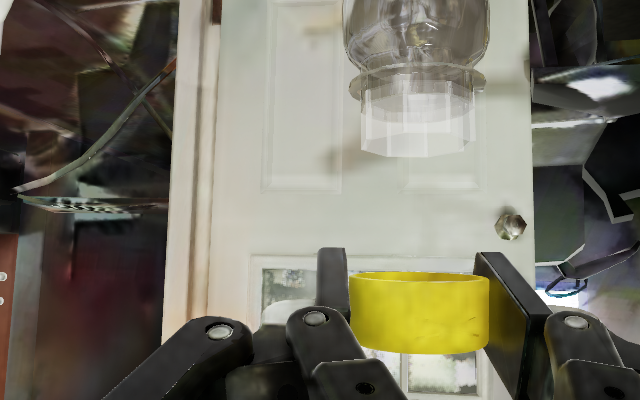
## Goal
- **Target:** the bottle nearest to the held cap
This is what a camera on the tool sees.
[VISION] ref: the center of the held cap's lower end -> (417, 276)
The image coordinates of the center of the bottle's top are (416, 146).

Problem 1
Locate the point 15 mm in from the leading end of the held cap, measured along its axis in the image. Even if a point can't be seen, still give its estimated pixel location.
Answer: (417, 337)
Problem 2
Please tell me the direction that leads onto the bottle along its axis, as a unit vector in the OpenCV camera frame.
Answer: [0.02, -0.99, 0.15]
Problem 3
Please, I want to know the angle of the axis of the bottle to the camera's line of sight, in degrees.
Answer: 76.4°
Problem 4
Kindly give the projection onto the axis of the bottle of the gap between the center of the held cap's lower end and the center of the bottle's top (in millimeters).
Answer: 33 mm
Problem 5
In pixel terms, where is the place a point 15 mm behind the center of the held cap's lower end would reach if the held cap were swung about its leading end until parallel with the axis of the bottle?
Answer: (418, 338)
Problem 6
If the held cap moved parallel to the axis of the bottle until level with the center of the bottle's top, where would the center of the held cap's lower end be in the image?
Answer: (417, 147)
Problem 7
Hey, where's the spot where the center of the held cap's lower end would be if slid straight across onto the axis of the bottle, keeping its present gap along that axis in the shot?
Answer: (417, 276)
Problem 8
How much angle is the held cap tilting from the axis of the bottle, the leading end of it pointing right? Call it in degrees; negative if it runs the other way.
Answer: 0.5
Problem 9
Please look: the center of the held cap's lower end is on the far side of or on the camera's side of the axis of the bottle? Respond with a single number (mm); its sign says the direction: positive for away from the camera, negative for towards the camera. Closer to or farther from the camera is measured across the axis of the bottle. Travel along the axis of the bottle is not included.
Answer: 2
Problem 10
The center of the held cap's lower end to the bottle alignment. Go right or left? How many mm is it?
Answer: 0 mm
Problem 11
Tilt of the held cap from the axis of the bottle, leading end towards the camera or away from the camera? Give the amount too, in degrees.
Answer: towards, 6.0°
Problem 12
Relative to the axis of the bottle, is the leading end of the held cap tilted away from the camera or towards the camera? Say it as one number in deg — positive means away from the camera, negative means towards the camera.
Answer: -6.0
